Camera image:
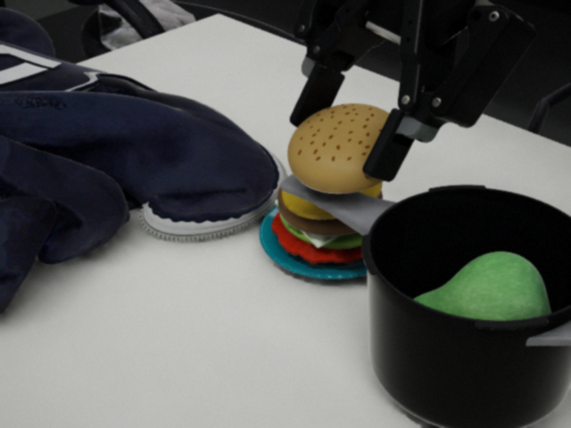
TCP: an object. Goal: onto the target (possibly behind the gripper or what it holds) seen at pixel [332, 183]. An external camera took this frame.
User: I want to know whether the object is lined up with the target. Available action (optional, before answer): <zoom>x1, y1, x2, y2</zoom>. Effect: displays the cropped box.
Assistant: <zoom>150, 70, 490, 410</zoom>
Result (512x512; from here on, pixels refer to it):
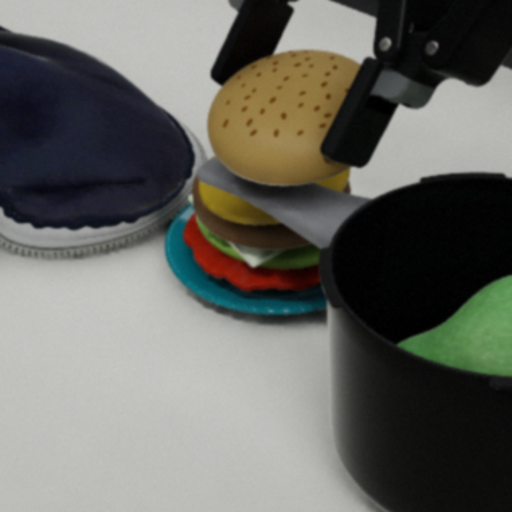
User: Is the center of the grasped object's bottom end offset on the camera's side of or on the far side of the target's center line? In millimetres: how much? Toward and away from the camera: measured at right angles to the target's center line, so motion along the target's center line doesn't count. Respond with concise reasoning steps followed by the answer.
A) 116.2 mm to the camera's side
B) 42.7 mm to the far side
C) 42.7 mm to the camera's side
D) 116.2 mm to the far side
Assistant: Bottom at (297, 126), target at (275, 170)
Gap along the axis ≈ 47.8 mm
Pushed straight on, it lands at (295, 228)
Its miss has a component of 57.6 px towards the camera
Scale that way ≈ 1.35 px/mm
Offset = 57.6 / 1.35 = 42.7 mm
Answer: C
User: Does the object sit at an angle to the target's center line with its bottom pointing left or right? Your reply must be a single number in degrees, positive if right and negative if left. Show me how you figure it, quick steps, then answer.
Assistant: Bottom at (297, 126)
20 mm back along its center line: (290, 85)
If it were straight, that would be at (298, 80)
The difference has a component of 8.5 px left
At about 2.72 px/mm, that's 8.5 / 2.72 = 3.1 mm
Its rear end leans asin(3.1 / 20) = 9° that way, so its bottom points right
Answer: 9
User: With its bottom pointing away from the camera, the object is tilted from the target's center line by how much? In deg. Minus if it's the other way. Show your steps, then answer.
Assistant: If it were straight, the object would be seen about 59° from end-on
It's seen about 50° from end-on
Its rear end leans 59 - 50 = 9° towards the camera, so its bottom points away from the camera
Answer: 9
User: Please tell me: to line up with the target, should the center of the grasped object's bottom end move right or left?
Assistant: Left
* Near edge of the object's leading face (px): (300, 186)
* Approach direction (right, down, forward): [0.03, 0.82, 0.58]
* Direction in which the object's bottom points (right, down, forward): [0.19, 0.70, 0.68]
